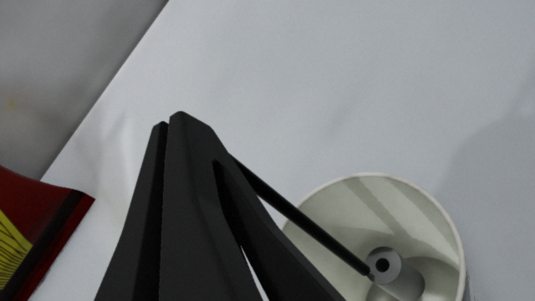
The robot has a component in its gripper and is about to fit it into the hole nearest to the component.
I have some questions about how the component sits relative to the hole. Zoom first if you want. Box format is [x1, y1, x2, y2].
[310, 201, 410, 301]
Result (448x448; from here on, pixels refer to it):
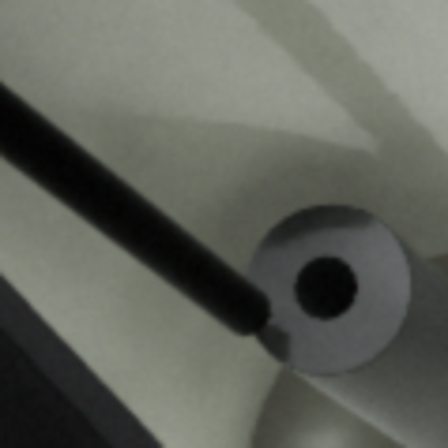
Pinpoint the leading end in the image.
(246, 311)
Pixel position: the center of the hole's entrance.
(325, 287)
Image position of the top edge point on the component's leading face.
(244, 286)
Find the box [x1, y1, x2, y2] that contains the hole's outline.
[294, 256, 357, 319]
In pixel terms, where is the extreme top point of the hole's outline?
(322, 256)
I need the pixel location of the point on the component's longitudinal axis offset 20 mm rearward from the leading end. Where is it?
(153, 238)
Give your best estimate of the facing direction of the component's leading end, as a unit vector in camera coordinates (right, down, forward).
[0.53, 0.48, 0.70]
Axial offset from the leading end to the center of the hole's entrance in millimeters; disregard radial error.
6 mm
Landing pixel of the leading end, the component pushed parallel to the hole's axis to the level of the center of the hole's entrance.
(270, 328)
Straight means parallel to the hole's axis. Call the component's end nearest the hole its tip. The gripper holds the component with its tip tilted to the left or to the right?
The tip is tilted to the right.
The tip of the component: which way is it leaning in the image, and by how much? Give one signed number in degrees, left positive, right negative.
-2°
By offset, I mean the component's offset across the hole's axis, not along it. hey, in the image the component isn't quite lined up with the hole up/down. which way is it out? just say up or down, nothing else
down
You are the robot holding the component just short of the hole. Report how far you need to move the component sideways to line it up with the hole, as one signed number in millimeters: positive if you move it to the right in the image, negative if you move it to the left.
+6 mm
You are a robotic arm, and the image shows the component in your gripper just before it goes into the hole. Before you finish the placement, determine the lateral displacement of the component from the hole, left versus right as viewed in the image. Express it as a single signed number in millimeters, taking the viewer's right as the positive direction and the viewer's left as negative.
-6 mm
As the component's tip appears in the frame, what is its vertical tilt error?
Tip tilted down
